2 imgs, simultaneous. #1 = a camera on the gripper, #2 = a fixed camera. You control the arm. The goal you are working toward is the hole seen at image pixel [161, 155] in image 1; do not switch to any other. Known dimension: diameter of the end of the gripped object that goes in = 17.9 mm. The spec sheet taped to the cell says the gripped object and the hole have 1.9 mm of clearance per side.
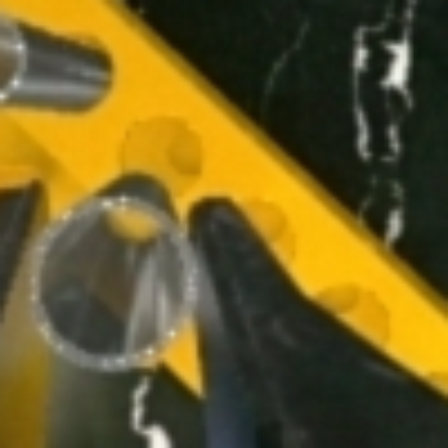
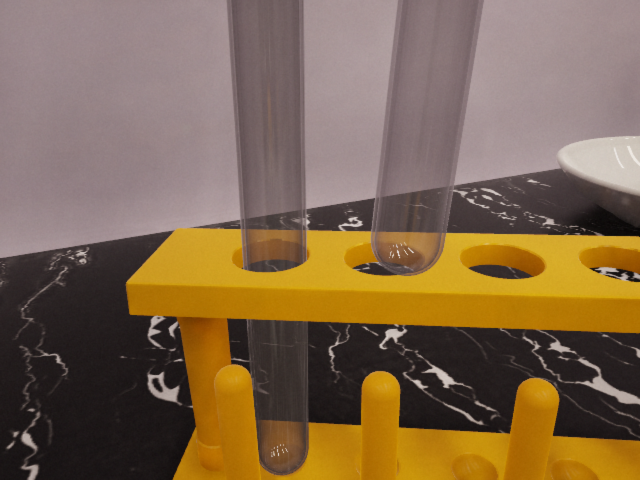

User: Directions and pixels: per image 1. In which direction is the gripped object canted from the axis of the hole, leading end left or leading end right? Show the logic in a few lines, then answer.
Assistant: Leading end at (137, 206)
50 mm back along its center line: (133, 217)
If it were straight, that would be at (104, 218)
The difference has a component of 29.3 px right
At about 4.62 px/mm, that's 29.3 / 4.62 = 6.3 mm
Its tail end leans asin(6.3 / 50) = 7° that way, so its leading end points left
Final answer: Left

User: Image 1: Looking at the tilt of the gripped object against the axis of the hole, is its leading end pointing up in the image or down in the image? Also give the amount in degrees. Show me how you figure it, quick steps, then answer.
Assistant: Leading end at (137, 206)
50 mm back along its center line: (133, 217)
If it were straight, that would be at (104, 218)
The difference has a component of 1.2 px up in the image
At about 4.69 px/mm, that's 1.2 / 4.69 = 0.3 mm
Its tail end leans asin(0.3 / 50) = 0° that way
Final answer: 0 degrees

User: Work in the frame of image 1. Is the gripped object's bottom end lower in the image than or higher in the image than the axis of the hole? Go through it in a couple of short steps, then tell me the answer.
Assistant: Leading end at (137, 206), hole at (161, 155)
Gap along the axis ≈ 2.0 mm
Pushed straight in, it lands at (138, 206)
Its miss has a component of 50.7 px down in the image
Scale that way ≈ 3.88 px/mm
Offset = 50.7 / 3.88 = 13.1 mm
Final answer: Lower
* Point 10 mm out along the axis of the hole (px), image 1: (156, 155)
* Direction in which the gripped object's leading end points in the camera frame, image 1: [-0.02, 0.05, 1.00]
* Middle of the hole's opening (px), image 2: (383, 257)
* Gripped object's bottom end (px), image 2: (402, 273)
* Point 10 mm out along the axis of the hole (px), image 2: (384, 223)
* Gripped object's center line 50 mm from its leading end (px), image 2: (431, 64)
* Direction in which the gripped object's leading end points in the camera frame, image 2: [-0.08, 0.94, 0.32]
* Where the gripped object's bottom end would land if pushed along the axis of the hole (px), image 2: (402, 280)

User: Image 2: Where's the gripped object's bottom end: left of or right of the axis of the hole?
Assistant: Right
